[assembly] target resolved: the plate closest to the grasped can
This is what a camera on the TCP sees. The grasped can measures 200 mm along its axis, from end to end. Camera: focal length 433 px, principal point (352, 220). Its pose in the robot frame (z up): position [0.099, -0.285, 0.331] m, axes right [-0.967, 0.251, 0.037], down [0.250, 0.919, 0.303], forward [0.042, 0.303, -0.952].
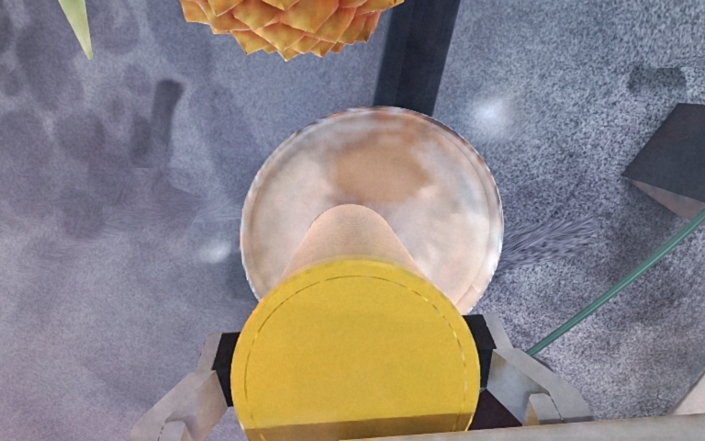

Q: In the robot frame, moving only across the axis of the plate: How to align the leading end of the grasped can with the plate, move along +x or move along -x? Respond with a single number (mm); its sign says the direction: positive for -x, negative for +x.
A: 16.8
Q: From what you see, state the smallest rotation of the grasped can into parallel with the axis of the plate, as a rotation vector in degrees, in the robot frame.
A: [-11, 1, 0]
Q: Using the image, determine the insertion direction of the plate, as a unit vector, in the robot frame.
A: [0.00, 0.00, -1.00]
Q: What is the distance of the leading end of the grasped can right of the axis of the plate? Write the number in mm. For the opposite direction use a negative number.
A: -17.0
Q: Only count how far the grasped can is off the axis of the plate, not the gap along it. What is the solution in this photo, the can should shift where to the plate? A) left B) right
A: B
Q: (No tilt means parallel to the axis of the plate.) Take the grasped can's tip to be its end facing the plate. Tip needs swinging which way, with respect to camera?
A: Toward the camera.
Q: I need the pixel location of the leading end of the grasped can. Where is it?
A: (350, 249)
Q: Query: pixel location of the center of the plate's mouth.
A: (372, 243)
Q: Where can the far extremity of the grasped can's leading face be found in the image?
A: (357, 293)
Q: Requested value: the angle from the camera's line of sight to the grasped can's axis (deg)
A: 11
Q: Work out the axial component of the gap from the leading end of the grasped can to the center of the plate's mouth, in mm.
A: 6.3
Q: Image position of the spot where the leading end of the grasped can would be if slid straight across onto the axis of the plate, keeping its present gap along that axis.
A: (372, 246)
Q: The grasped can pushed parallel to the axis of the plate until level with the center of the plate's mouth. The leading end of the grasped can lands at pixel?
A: (349, 246)
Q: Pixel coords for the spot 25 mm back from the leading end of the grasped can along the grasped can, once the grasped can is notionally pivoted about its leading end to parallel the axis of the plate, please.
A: (351, 262)
